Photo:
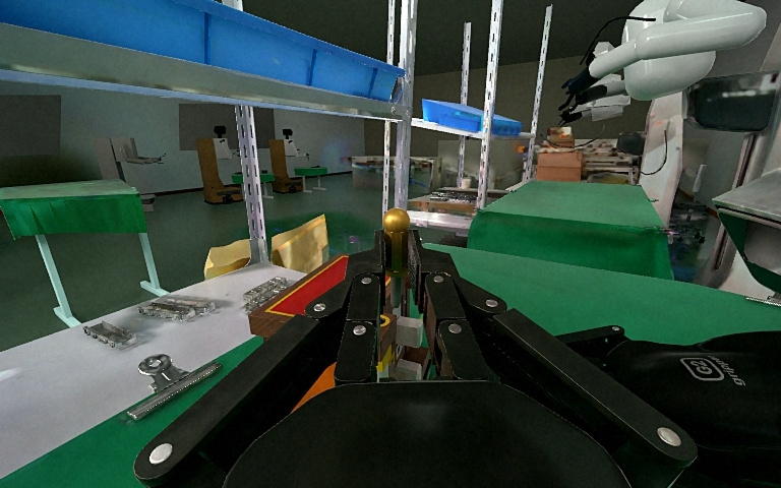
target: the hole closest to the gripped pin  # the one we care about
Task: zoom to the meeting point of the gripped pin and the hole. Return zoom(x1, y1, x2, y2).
zoom(350, 260, 460, 370)
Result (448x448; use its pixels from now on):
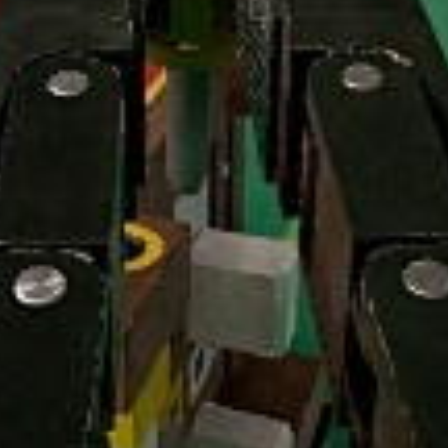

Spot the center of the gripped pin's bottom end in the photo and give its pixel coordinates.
(186, 188)

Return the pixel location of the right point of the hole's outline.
(144, 246)

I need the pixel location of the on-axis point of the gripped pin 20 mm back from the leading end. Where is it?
(187, 69)

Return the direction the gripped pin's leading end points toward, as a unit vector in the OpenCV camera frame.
[0.00, 0.89, 0.45]

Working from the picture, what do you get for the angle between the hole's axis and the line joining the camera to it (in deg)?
58.8

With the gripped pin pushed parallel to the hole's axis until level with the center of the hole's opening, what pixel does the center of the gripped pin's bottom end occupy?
(186, 259)

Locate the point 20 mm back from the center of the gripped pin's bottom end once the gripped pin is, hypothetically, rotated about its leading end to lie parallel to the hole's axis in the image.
(187, 57)

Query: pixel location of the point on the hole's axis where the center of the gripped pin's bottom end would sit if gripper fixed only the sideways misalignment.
(118, 176)

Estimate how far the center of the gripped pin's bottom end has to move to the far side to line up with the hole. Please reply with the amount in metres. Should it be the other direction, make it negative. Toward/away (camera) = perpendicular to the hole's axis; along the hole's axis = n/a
0.0037

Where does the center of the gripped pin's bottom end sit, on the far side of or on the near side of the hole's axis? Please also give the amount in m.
0.0037 m to the near side

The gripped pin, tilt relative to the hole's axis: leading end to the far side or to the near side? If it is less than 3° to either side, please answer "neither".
far side

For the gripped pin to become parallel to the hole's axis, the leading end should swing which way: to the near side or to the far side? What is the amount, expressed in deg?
9.3° to the near side
